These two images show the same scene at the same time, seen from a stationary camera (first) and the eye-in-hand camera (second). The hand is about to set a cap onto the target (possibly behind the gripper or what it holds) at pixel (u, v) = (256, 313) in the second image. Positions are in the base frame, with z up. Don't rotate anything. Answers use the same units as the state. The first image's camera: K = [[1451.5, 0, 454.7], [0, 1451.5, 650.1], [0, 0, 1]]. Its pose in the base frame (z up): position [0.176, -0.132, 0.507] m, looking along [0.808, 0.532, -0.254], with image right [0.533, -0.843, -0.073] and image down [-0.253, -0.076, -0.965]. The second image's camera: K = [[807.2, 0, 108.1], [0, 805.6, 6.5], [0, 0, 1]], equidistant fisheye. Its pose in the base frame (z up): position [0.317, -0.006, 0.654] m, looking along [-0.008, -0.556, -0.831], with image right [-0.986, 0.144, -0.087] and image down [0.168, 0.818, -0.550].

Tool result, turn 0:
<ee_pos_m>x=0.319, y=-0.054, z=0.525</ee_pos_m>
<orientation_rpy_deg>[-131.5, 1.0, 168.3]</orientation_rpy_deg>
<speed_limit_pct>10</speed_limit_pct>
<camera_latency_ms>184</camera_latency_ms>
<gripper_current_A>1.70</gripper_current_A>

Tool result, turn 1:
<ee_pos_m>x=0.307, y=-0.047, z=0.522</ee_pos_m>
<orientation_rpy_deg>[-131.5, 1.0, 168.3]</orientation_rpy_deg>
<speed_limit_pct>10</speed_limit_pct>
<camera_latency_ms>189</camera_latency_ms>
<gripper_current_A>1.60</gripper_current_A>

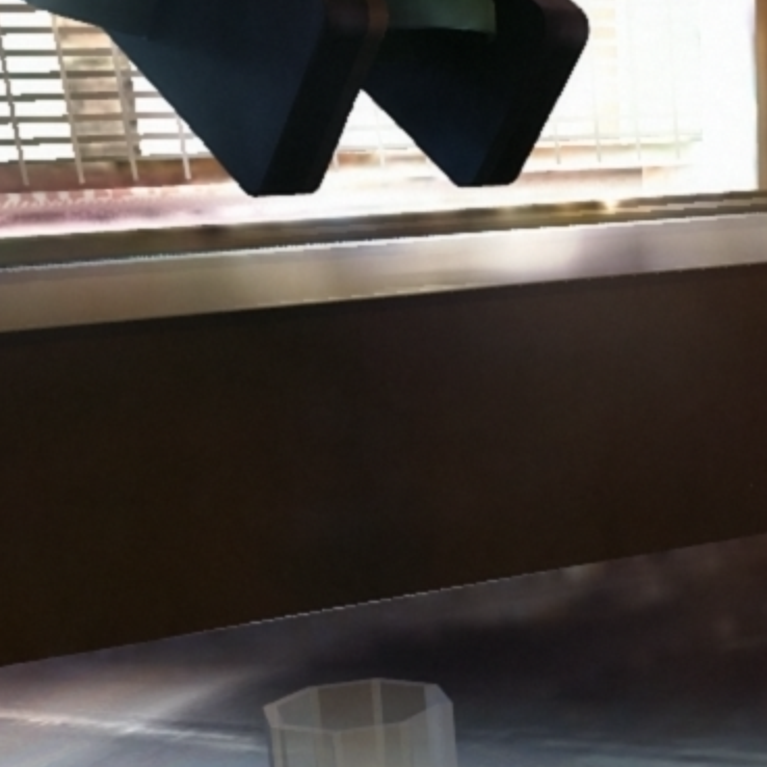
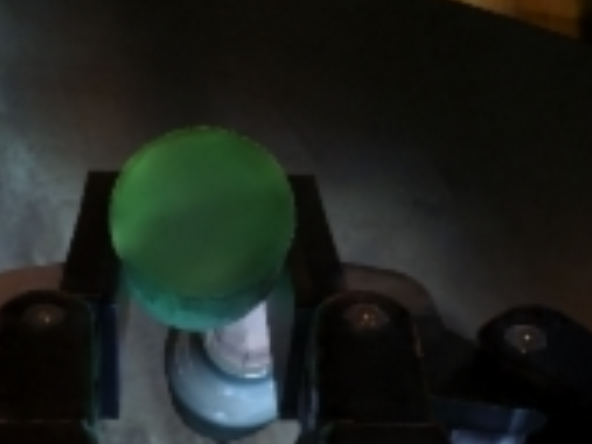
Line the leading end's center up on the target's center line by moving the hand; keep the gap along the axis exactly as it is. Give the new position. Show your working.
Now at x=0.307, y=-0.047, z=0.522
Move by x=-0.015, y=-0.001, z=0.000
x: 0.307 - 0.015 = 0.292
y: -0.047 - 0.001 = -0.048
z: 0.522 + 0.000 = 0.522
=> x=0.292, y=-0.048, z=0.522
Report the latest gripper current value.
1.60 A
